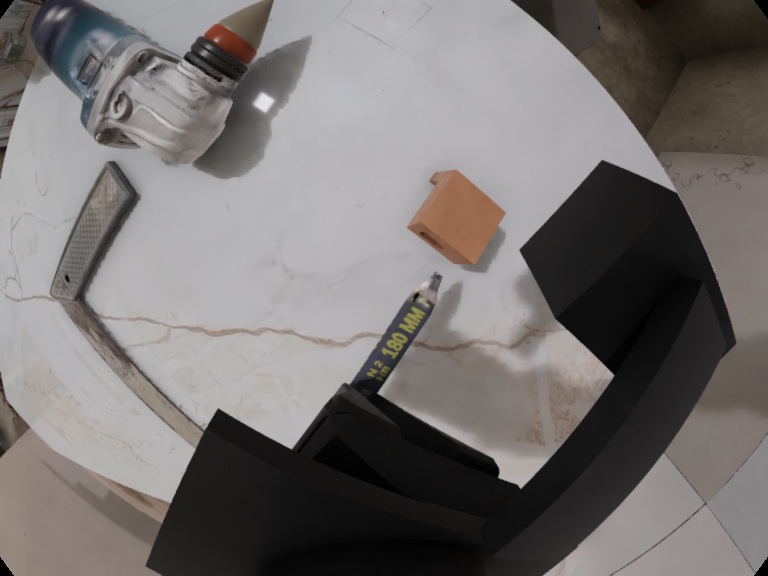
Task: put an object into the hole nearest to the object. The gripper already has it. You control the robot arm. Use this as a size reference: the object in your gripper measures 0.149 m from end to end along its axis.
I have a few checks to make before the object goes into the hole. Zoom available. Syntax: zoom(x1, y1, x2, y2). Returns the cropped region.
zoom(340, 160, 530, 350)
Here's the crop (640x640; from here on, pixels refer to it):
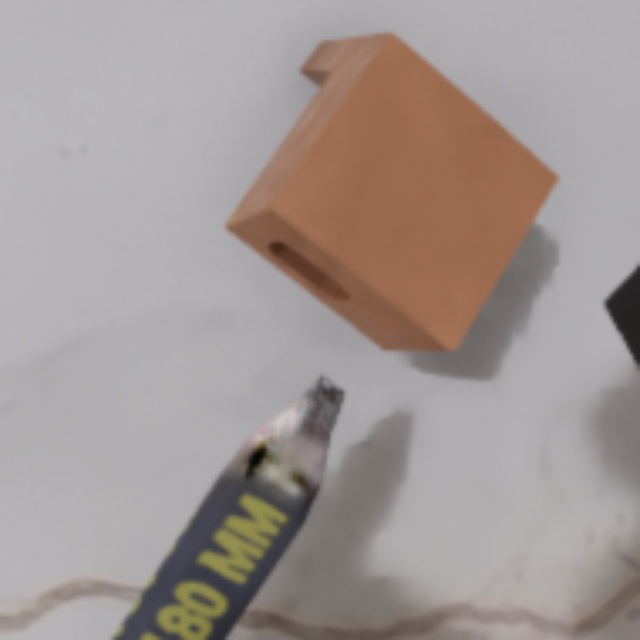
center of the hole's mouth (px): x=308, y=271
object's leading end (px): x=333, y=383
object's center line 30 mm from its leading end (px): x=215, y=565
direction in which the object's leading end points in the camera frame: [0.55, -0.84, 0.02]
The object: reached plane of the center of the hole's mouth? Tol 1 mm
no
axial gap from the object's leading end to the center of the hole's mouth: 14.0 mm
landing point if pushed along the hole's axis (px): x=386, y=302
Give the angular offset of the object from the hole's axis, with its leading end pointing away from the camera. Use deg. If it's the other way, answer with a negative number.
-2
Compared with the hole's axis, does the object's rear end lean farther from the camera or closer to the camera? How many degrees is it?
farther, 2°
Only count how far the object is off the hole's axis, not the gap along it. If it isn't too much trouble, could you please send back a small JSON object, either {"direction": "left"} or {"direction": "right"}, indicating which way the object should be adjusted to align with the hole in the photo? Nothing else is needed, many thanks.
{"direction": "left"}
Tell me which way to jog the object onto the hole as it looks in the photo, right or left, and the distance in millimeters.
Left, 12.0 millimeters
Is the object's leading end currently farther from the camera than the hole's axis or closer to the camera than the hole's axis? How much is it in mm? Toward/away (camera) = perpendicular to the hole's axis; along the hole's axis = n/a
closer, 9.2 mm
